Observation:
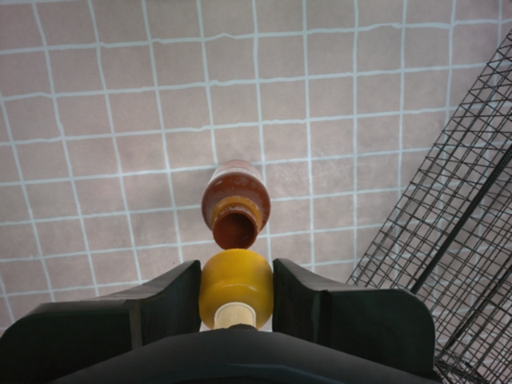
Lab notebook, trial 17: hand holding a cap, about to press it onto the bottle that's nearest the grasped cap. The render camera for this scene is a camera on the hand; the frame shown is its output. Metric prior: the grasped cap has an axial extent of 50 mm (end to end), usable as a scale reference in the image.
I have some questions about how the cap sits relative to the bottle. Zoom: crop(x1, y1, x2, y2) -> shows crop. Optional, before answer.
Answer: crop(130, 140, 320, 330)
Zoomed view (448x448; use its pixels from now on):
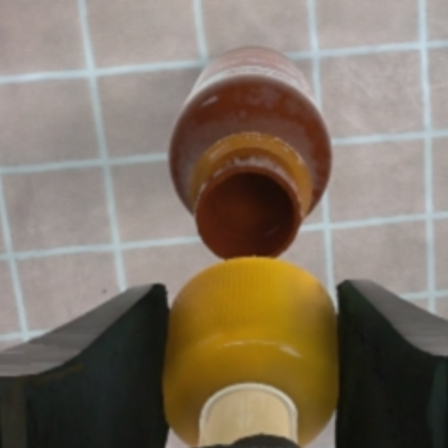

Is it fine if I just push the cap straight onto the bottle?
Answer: No. Swing the cap's tail end 13.1° towards the camera, pivoting on its leading end. Shift the cap 1.6 mm left and 10.6 mm towards the camera. Then push it straight on.

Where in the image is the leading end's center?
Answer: (253, 324)

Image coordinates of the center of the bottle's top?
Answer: (248, 216)

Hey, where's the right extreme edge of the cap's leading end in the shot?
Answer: (336, 324)

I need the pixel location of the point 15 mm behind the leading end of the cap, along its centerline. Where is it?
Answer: (252, 385)

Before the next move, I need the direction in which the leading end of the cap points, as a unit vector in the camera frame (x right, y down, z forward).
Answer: [-0.05, -0.43, 0.90]

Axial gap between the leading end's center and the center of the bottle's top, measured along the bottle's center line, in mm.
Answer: 30.0 mm

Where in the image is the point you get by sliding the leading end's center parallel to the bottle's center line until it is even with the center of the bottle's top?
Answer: (254, 259)
